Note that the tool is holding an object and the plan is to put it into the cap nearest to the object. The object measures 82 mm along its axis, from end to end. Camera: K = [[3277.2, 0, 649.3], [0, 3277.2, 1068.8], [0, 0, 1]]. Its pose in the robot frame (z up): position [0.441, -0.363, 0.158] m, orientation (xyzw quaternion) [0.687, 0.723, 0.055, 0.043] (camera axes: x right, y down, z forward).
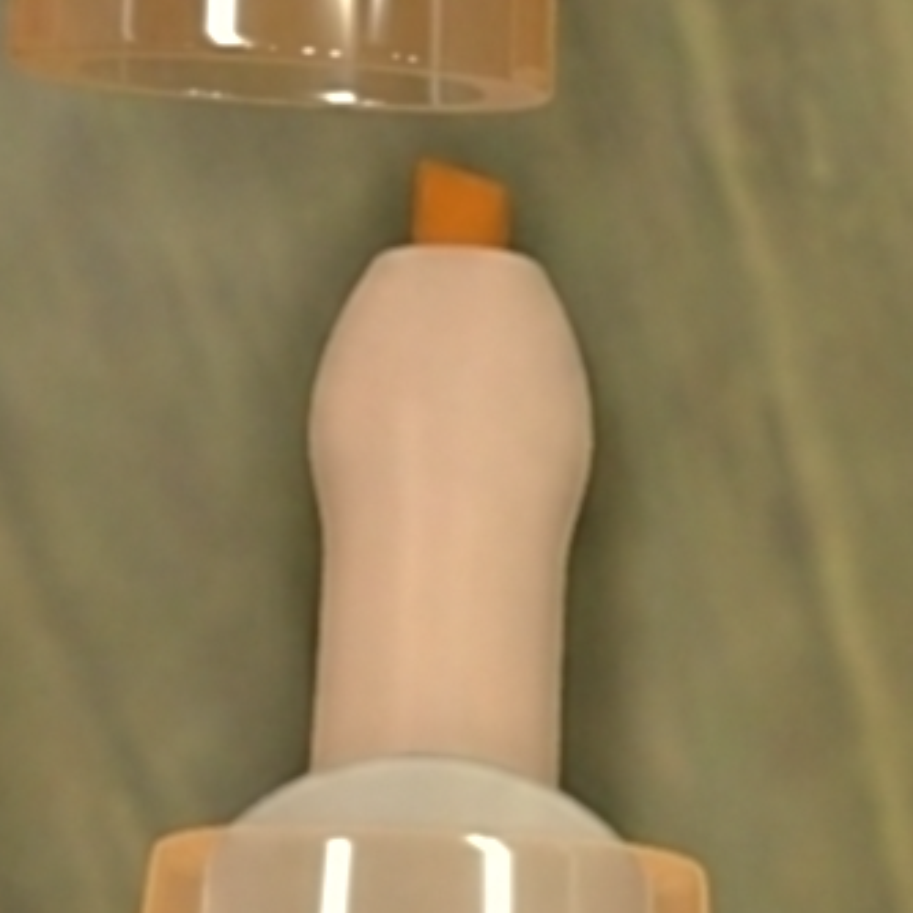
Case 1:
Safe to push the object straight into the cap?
Not yet. Tilt the object's tail end 16° to the far side, pivoting on its leading end. Move the object 9 mm left and 1 mm to the near side. Then guide it straight in.
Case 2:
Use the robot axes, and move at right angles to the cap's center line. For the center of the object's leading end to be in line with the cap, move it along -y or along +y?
-y
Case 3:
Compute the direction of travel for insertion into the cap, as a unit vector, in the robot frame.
[-1.00, 0.00, 0.00]
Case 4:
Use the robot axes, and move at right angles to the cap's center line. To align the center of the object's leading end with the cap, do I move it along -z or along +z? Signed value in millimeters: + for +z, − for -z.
2
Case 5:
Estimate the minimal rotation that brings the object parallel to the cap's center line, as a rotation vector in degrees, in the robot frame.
[0, 16, -1]
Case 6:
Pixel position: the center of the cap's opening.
(280,81)
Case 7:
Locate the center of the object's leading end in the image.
(462,164)
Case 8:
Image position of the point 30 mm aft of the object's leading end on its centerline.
(434,788)
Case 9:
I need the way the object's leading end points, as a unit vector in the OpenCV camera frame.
[0.03, -0.99, 0.14]
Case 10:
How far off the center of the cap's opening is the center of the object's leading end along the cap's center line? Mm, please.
3 mm
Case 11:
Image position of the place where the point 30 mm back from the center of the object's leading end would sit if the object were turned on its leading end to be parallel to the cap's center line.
(434,803)
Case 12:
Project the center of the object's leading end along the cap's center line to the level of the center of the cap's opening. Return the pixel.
(465,98)
